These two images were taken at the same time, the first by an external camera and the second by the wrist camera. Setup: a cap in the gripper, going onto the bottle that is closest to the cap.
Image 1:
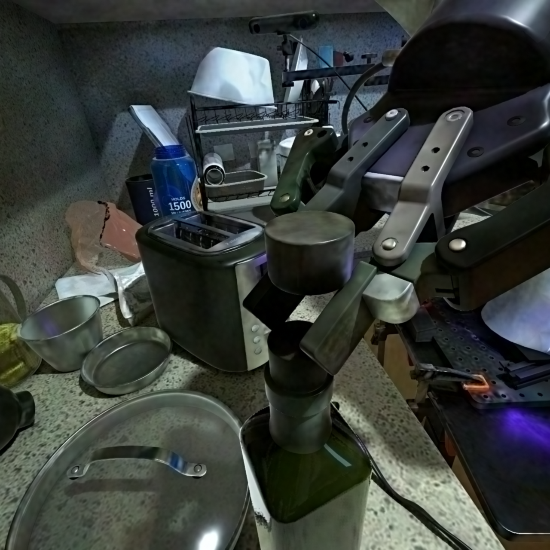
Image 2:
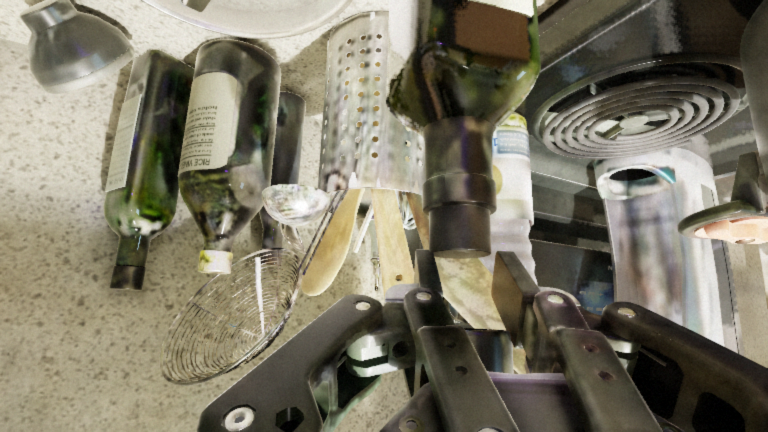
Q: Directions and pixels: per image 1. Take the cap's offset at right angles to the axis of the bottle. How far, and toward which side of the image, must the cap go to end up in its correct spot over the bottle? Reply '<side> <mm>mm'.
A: left 5.2mm
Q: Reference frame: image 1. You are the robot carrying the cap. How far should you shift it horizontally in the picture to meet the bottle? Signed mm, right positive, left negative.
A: -5.2 mm
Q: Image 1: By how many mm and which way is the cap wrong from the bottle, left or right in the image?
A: 5.2 mm right
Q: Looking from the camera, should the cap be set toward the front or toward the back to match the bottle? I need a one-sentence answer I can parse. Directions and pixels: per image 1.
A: It should be set toward the front.
